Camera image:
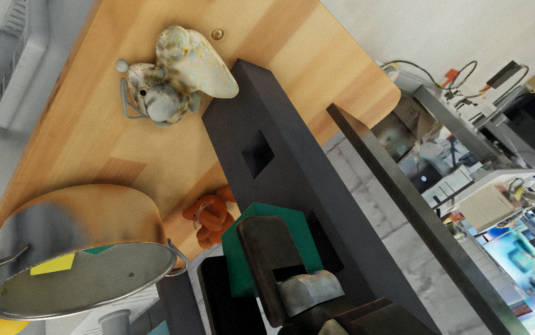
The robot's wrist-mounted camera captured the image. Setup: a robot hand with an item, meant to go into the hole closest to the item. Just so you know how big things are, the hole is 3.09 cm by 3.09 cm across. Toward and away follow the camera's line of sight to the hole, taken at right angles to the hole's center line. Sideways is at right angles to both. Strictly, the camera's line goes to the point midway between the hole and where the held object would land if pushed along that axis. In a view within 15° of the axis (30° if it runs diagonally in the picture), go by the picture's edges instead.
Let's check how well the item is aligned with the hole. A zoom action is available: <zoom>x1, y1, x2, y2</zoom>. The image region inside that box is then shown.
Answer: <zoom>230, 175, 390, 335</zoom>
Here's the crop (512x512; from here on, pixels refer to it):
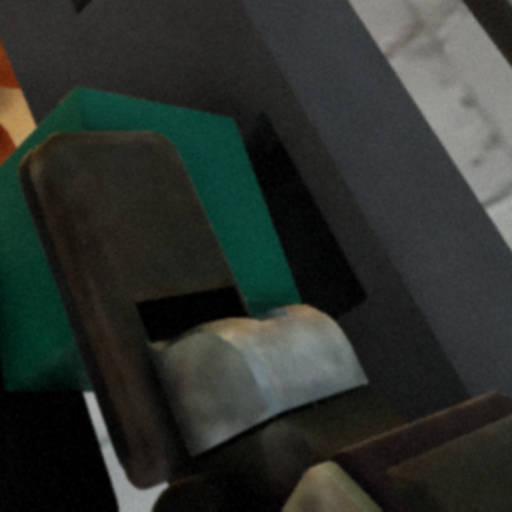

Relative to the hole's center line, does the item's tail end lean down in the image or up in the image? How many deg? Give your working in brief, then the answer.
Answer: Leading end at [203, 253]
20 mm back along its center line: [95, 243]
If it were straight, that would be at [103, 273]
The difference has a component of 31.4 px up in the image
At about 7.68 px/mm, that's 31.4 / 7.68 = 4.1 mm
Its tail end leans asin(4.1 / 20) = 12° that way, so its leading end points down in the image
Final answer: 12 deg up

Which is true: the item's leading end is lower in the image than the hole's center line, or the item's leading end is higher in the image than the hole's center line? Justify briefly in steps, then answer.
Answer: Leading end at [203, 253], hole at [246, 249]
Gap along the axis ≈ 9.0 mm
Pushed straight in, it lands at [242, 245]
Its miss has a component of 4.6 px up in the image
Scale that way ≈ 6.77 px/mm
Offset = 4.6 / 6.77 = 0.7 mm
Final answer: higher

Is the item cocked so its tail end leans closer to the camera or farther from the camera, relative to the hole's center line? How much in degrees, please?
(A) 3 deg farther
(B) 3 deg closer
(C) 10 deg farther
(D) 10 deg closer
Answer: A

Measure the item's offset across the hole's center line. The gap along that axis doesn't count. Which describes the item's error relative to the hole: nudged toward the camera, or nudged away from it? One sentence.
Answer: It's nudged away from the camera.
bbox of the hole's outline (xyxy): [147, 109, 368, 387]
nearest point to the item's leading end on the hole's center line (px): [207, 257]
